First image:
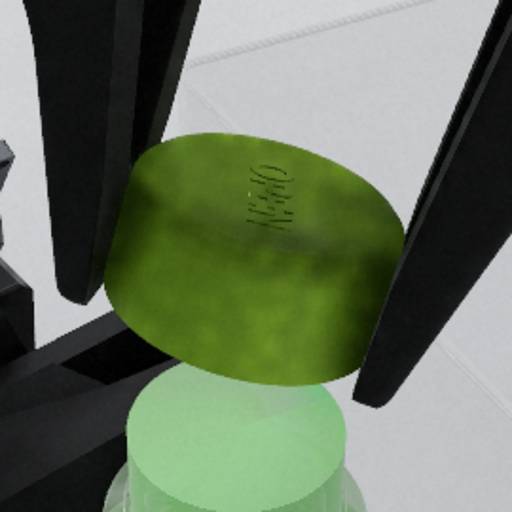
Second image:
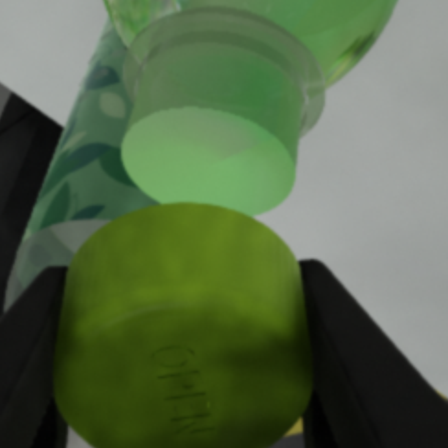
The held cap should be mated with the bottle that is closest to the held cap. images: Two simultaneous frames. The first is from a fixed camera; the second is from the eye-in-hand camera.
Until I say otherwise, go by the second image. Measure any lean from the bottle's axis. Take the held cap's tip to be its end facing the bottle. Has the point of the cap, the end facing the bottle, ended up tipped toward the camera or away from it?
Away from it
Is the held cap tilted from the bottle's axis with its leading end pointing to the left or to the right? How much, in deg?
Left, 8°
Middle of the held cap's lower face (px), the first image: (239, 303)
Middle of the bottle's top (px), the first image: (236, 427)
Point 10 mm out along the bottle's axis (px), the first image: (237, 364)
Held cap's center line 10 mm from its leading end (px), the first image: (262, 223)
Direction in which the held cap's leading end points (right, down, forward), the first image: [-0.21, 0.87, 0.45]
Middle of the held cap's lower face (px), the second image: (184, 295)
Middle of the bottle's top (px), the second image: (207, 167)
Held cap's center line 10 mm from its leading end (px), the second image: (183, 365)
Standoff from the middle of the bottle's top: 20 mm
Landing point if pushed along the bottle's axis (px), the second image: (208, 169)
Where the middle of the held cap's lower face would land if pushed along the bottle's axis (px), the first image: (236, 430)
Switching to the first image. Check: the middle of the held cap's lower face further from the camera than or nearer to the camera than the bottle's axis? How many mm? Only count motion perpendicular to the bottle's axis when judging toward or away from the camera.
0 mm
